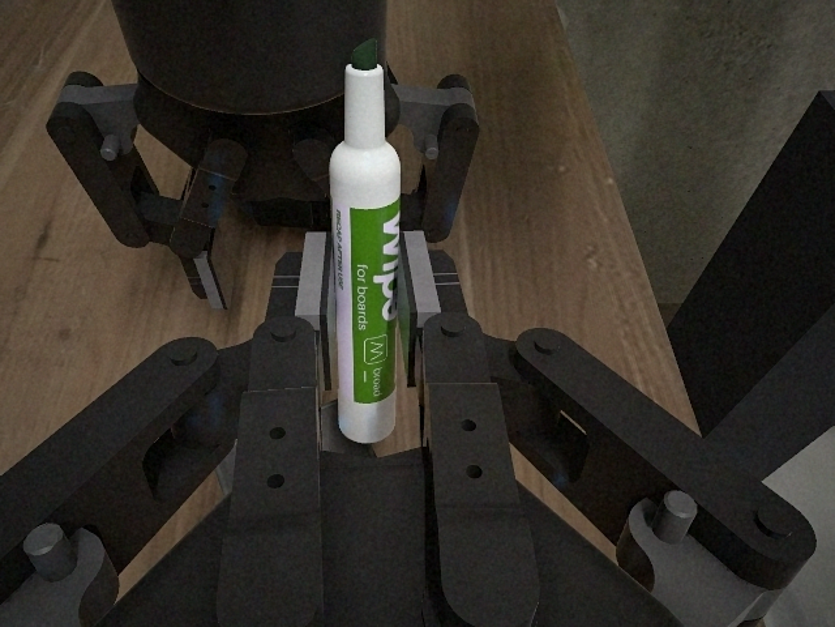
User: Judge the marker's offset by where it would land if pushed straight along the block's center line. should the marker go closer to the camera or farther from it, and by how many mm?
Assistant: closer to the camera, 5.4 mm

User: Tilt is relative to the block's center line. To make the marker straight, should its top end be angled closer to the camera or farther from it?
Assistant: It should be angled closer to the camera.

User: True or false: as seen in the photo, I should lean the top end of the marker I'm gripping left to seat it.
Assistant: True

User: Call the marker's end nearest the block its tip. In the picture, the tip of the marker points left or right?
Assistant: left

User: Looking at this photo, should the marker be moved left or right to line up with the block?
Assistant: It should be moved left.

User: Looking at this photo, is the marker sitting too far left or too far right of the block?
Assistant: It's sitting too far right.

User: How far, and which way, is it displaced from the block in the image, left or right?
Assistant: 22.8 mm right
